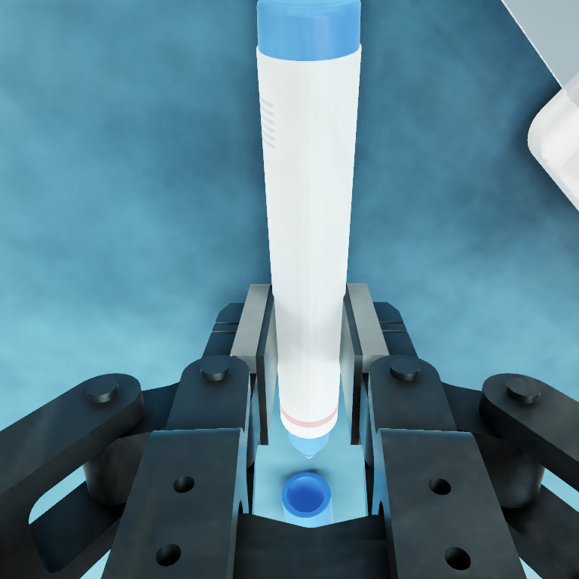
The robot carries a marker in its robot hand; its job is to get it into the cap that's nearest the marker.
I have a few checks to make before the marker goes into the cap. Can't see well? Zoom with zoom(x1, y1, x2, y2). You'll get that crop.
zoom(210, 360, 380, 530)
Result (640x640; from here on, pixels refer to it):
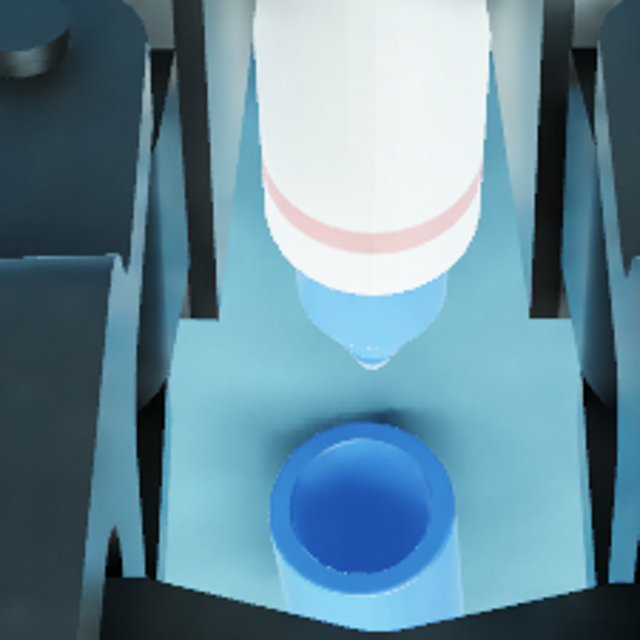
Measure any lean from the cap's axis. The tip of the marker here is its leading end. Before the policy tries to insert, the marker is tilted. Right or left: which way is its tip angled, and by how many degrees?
Left, 4 degrees
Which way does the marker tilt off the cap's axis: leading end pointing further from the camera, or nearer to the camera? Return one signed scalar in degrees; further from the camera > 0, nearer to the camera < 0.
5
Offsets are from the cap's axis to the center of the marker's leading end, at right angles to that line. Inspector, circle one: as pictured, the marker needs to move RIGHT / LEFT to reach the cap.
Left
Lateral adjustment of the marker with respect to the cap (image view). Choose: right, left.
Left
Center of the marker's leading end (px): (372,362)
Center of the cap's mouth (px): (361,504)
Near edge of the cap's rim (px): (369,571)
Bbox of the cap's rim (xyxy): [292, 441, 430, 571]
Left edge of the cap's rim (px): (292,514)
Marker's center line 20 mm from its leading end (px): (372,239)
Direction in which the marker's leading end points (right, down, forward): [0.03, 0.75, 0.66]
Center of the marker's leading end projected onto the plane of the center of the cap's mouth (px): (389,502)
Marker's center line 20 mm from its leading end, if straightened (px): (354,225)
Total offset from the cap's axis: 3 mm
